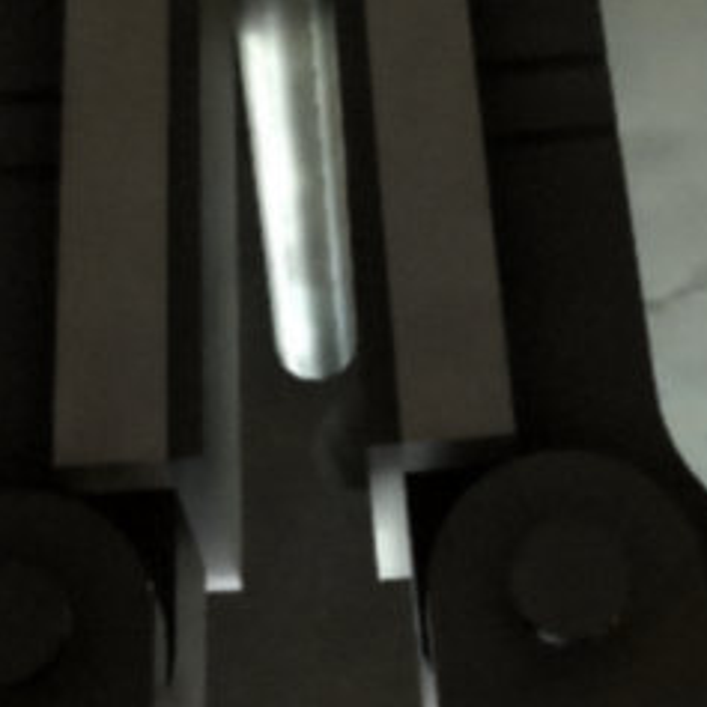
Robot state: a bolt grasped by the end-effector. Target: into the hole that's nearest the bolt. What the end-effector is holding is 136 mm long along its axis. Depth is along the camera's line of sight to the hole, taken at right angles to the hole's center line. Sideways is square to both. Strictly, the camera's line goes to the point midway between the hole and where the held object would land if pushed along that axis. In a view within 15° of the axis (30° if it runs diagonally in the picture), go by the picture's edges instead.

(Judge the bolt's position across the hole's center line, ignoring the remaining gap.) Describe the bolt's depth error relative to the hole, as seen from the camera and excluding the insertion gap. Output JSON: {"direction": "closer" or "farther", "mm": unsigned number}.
{"direction": "closer", "mm": 1.5}

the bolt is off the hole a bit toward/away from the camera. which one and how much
toward, 1.5 mm

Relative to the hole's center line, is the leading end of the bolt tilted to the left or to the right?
left

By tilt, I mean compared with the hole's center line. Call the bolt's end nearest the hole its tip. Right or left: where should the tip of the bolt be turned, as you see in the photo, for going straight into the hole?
right

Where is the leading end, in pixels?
[316, 344]

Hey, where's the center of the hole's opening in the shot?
[365, 441]

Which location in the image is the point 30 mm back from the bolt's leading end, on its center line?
[292, 109]

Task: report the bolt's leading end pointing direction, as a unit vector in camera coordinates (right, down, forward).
[0.01, 0.64, 0.77]

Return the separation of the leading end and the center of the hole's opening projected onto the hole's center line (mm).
19.8 mm

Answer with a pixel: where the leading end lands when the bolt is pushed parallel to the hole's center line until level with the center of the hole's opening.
[367, 459]
